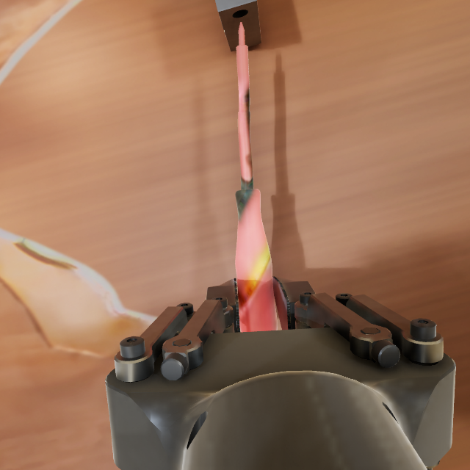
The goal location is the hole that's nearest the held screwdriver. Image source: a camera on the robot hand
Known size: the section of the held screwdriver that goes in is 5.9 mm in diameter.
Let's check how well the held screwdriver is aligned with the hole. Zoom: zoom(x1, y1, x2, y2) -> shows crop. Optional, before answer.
zoom(190, 0, 290, 100)
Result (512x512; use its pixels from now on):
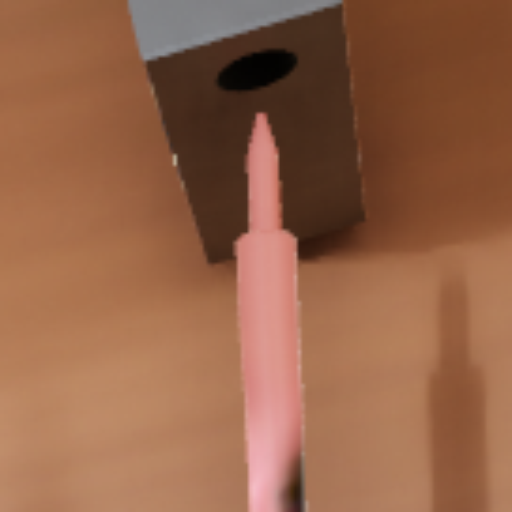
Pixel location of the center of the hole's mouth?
(256, 71)
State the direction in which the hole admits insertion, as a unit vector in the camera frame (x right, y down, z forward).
[-0.24, -0.97, -0.05]
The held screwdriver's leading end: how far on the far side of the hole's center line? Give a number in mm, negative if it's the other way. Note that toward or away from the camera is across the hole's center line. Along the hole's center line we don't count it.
+3
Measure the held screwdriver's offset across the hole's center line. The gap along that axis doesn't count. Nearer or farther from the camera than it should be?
farther
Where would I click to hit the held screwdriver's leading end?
(260, 114)
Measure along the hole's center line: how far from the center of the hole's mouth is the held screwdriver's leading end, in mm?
3 mm
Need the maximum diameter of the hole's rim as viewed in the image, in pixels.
85
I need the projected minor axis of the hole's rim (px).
35
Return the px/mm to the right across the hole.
10.6
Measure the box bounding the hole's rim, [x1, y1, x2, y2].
[216, 49, 297, 91]
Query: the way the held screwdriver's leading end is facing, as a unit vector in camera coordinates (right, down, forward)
[-0.06, -1.00, -0.06]
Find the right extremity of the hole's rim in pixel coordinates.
(297, 58)
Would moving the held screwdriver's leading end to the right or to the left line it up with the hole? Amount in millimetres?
1 mm right
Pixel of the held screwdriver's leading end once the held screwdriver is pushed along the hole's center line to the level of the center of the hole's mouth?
(254, 87)
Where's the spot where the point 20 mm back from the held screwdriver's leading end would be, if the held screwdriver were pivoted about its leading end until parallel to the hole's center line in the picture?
(309, 319)
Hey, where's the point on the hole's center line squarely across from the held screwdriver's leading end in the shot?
(263, 97)
